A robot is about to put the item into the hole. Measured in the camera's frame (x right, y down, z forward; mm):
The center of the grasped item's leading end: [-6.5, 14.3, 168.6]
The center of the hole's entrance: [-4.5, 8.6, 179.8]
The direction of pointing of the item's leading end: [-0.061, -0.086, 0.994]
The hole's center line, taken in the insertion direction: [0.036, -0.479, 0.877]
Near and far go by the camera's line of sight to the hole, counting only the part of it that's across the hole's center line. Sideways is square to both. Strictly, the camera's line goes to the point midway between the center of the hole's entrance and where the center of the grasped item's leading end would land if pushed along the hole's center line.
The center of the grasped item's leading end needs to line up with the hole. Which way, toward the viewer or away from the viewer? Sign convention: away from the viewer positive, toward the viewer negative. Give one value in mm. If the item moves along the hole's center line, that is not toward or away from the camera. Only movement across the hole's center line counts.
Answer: 0.1
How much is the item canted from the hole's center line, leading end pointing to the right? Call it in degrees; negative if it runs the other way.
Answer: -3
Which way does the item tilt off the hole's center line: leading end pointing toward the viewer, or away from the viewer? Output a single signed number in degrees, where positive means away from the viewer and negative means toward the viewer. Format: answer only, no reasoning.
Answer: 24
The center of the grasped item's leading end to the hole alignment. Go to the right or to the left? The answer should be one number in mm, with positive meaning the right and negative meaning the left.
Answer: 1.6
